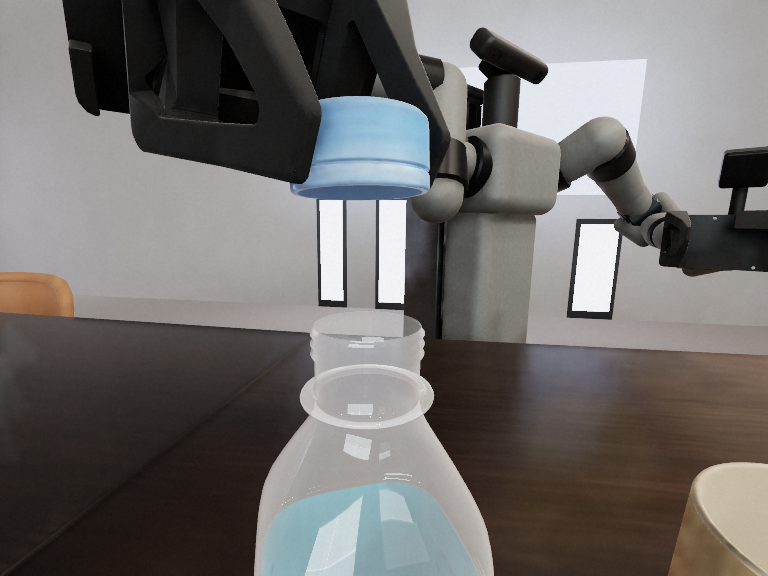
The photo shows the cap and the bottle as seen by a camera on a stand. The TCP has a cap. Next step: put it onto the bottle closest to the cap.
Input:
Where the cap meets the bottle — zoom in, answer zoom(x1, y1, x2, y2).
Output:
zoom(150, 110, 500, 460)
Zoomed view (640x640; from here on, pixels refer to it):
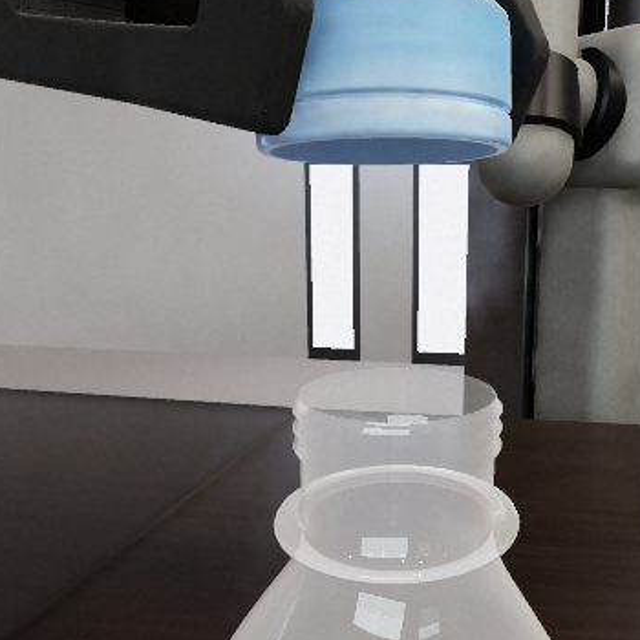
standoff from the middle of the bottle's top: 30.5 mm
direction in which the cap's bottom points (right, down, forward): [0.02, 0.99, 0.14]

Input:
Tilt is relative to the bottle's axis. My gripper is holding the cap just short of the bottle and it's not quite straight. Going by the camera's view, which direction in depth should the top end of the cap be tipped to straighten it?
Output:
Toward the camera

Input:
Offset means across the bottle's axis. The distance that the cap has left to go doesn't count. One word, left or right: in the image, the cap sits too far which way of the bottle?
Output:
left

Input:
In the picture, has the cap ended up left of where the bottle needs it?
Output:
Yes
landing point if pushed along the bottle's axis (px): (385, 393)
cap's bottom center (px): (385, 153)
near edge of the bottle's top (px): (399, 430)
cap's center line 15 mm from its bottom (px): (382, 24)
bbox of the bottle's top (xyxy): [292, 370, 502, 430]
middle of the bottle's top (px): (398, 395)
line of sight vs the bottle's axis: 74 degrees

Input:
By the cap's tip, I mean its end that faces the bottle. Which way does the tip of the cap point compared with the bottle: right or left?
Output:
Right

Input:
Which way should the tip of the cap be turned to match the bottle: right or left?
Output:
Left
